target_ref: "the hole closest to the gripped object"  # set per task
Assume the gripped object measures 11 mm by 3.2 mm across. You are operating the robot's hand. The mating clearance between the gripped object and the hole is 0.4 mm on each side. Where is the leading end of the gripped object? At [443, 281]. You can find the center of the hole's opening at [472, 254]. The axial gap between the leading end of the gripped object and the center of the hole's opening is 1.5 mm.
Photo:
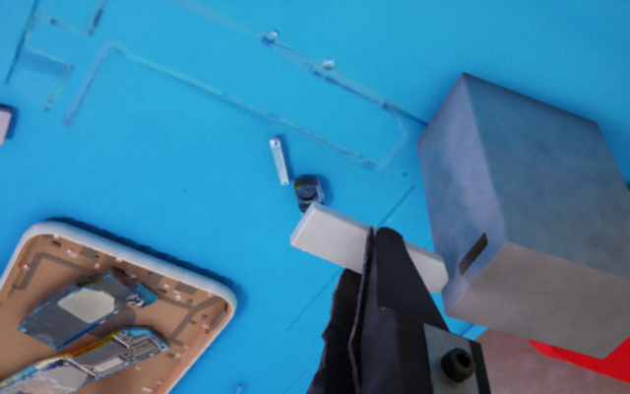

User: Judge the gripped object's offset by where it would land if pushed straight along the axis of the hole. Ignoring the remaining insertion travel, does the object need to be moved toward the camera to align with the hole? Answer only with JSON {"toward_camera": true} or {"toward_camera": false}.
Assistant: {"toward_camera": true}
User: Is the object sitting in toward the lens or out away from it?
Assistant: out
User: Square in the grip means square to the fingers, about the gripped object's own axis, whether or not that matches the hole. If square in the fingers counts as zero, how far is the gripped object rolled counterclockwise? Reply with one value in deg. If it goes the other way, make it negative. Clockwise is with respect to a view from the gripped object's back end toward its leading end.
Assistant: 12
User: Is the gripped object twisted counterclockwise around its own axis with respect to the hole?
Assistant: Yes
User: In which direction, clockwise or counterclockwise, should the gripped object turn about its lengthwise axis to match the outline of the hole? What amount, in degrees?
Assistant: Clockwise, 12°
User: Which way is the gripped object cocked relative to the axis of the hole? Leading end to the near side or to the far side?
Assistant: Far side
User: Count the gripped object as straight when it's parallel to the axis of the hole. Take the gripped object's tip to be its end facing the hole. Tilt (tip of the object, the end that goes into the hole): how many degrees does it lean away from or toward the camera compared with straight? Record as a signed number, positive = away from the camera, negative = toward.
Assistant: 4°
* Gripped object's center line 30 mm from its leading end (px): [333, 235]
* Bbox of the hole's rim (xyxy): [458, 231, 488, 277]
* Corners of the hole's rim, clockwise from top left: [485, 231], [488, 244], [460, 277], [458, 264]
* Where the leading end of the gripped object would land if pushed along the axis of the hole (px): [449, 283]
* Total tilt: 7°
